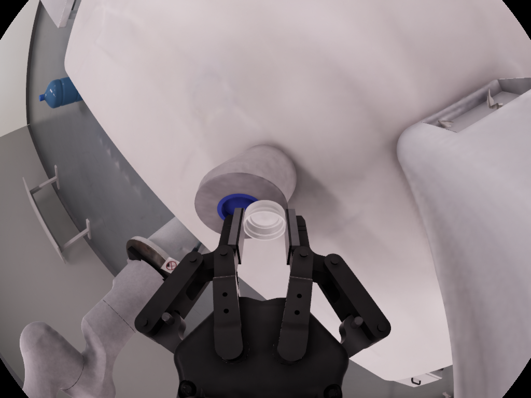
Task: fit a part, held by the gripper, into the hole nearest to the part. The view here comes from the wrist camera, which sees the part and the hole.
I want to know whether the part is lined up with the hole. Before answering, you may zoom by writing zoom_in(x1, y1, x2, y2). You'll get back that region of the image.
zoom_in(180, 130, 350, 300)
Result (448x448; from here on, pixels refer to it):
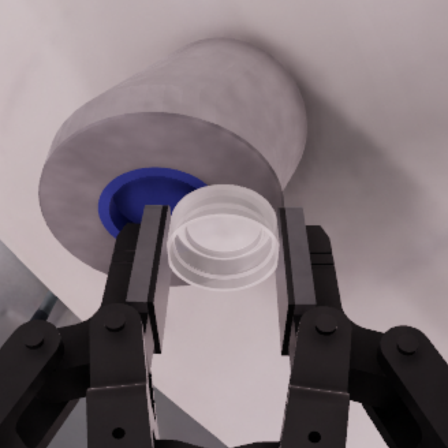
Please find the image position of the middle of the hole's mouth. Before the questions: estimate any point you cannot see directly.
(159, 214)
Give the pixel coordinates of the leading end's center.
(223, 223)
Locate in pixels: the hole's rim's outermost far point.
(160, 247)
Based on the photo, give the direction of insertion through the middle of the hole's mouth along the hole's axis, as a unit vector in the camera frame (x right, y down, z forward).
[-0.01, -0.68, 0.73]
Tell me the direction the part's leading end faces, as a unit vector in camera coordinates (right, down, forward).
[0.01, -0.65, 0.76]
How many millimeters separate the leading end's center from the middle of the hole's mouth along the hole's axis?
9.9 mm
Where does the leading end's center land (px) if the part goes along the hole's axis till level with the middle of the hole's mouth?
(223, 199)
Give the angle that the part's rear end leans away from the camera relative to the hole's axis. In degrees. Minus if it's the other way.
-3
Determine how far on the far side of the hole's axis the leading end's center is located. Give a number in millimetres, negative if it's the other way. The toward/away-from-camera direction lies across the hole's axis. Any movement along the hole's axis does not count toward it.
-7.8
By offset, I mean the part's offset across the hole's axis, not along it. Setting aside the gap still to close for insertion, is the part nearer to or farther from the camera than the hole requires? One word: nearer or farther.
nearer
